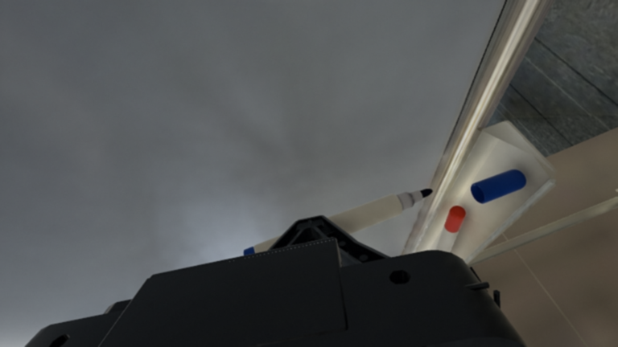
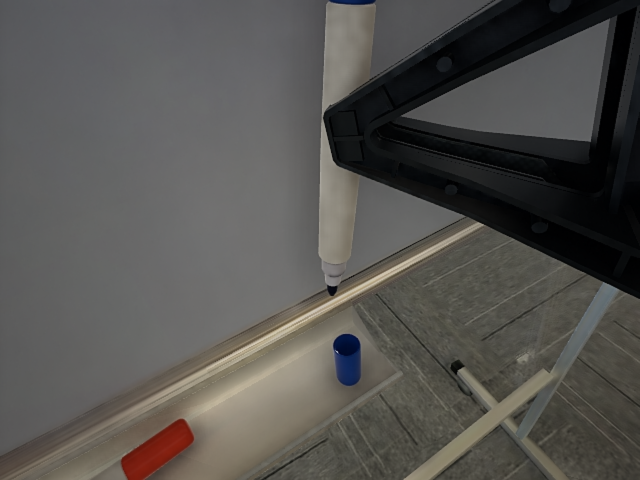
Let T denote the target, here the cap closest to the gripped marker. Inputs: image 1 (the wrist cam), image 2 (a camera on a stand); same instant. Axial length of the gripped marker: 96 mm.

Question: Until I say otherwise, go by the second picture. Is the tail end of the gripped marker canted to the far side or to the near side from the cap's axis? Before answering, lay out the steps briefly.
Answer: Leading end at [331, 295]
50 mm back along its center line: [340, 174]
If it were straight, that would be at [321, 177]
The difference has a component of 3.3 px to the far side
At about 1.86 px/mm, that's 3.3 / 1.86 = 1.8 mm
Its tail end leans asin(1.8 / 50) = 2° that way, so its leading end points to the near side
So: far side
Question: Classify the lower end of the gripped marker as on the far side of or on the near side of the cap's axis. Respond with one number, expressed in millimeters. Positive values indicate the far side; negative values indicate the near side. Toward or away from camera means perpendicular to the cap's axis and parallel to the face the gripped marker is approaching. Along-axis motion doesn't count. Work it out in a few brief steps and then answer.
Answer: The second picture: leading end at [331, 295], cap at [346, 344]
The first picture: leading end at [432, 190], cap at [477, 193]
Let g be the gap along the axis, d the offset away from the second picture's camera, and s the offset to the right in the second picture
s ≈ -4.2 mm
In the second picture it looks 17.8 mm out along the axis: 0.54 g + 0.84 d + 0.02 s = 17.8
In the first picture it looks 17.4 mm out along the axis: 0.87 g - 0.11 d - 0.48 s = 17.4
Solving: g = 18.8 mm, d = 9.2 mm
So: 9.2
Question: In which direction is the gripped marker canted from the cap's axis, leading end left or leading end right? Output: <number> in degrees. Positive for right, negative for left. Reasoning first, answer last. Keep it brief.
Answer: Leading end at [331, 295]
50 mm back along its center line: [340, 174]
If it were straight, that would be at [321, 177]
The difference has a component of 18.4 px right
At about 3.56 px/mm, that's 18.4 / 3.56 = 5.2 mm
Its tail end leans asin(5.2 / 50) = 6° that way, so its leading end points left
So: -6
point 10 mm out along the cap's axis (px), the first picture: [459, 201]
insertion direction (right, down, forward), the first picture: [0.93, -0.36, 0.07]
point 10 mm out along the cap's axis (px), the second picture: [345, 329]
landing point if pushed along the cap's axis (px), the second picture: [334, 325]
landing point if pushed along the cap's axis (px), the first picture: [465, 176]
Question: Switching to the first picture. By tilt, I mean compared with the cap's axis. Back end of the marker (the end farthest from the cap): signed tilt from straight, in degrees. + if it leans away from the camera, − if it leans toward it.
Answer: -6°
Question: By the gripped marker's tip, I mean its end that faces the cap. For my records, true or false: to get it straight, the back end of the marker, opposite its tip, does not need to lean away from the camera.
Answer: False
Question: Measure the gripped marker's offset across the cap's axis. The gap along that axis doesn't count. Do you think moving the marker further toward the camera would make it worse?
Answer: No
